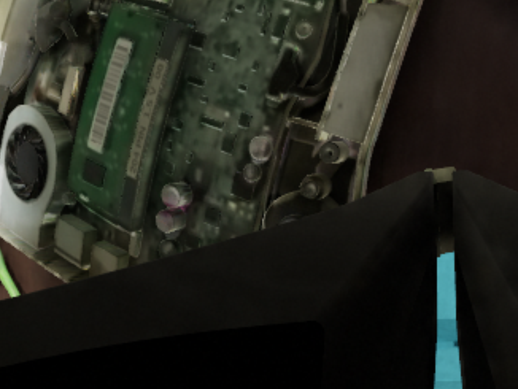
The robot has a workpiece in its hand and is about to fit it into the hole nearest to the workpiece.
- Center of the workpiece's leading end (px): (444, 248)
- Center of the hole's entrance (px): (450, 333)
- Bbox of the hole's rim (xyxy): [429, 318, 472, 349]
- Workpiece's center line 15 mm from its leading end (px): (442, 187)
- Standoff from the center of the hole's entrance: 31 mm
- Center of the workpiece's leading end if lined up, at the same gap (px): (444, 242)
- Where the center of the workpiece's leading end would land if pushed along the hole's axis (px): (450, 338)

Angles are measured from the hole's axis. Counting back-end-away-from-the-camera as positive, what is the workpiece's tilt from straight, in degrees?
-2 degrees

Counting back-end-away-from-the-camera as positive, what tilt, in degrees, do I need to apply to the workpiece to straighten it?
2 degrees

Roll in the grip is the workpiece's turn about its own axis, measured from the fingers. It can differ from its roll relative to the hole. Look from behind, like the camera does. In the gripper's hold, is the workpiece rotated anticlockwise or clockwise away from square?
It's rotated anticlockwise by 12 degrees.

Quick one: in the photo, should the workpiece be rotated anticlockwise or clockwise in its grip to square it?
It should be rotated clockwise in its grip.

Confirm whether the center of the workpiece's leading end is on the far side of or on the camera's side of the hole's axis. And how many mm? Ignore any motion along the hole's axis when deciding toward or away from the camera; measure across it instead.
Camera's side, 2 mm

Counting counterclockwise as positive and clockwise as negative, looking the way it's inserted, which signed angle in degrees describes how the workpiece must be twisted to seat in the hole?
-11°

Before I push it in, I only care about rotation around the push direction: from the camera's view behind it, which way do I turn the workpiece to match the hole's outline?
Clockwise
